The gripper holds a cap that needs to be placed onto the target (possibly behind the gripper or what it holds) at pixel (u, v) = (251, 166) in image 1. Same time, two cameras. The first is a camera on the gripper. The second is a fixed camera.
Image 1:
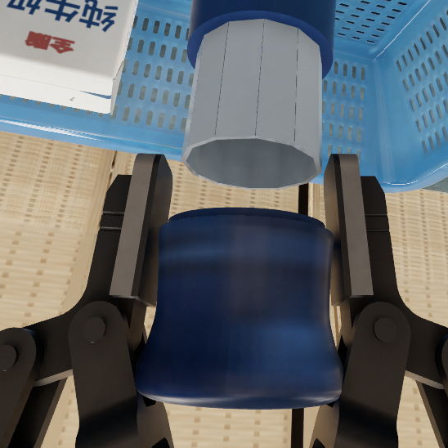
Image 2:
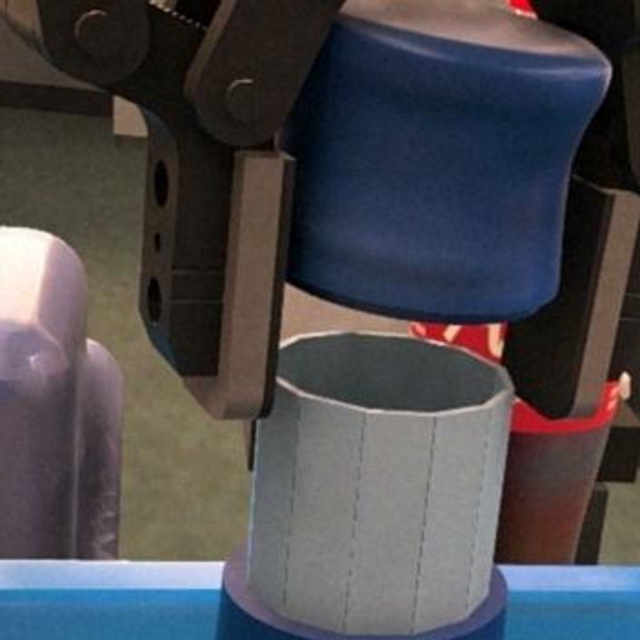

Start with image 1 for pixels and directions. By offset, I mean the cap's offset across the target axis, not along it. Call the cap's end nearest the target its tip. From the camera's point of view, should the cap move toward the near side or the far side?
Toward the near side.
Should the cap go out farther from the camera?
No
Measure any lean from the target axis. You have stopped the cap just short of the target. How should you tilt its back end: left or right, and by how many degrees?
Left, 2°
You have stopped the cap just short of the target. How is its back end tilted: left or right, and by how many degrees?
Right, 2°
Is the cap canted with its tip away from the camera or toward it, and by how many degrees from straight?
Tip toward the camera, 3°
